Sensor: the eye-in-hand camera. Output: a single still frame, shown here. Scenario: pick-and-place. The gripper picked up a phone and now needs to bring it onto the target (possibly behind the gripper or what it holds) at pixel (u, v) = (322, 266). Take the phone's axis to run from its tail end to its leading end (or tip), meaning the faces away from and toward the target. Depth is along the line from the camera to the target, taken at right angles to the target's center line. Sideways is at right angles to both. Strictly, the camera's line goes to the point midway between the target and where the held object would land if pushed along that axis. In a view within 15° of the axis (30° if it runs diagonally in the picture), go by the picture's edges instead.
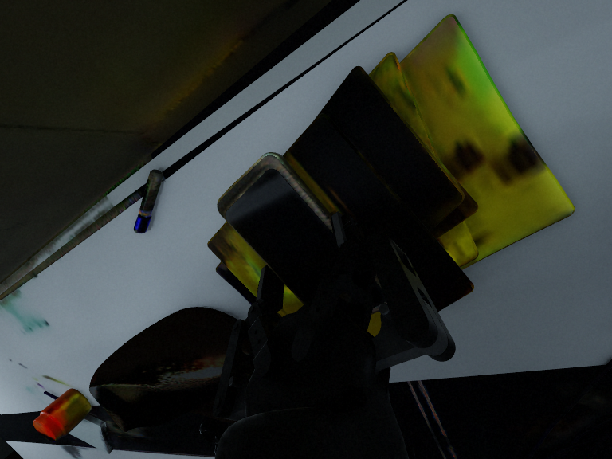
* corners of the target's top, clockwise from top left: (323, 108), (484, 296), (321, 367), (203, 245)
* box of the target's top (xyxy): [203, 108, 484, 367]
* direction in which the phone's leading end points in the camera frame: [0.23, -0.36, 0.90]
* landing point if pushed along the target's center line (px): (308, 244)
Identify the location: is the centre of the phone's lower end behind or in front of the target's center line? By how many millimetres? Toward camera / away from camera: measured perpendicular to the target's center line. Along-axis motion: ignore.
in front, 13.3 mm
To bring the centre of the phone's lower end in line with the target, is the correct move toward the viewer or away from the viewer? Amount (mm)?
away, 13.3 mm
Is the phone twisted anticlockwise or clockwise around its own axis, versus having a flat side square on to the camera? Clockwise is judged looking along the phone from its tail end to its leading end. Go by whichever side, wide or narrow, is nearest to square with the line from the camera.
clockwise
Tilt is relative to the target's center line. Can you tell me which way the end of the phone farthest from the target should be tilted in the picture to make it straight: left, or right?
Left
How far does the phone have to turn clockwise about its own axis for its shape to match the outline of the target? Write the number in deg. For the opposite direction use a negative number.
-3
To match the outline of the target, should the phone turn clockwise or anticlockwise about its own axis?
anticlockwise
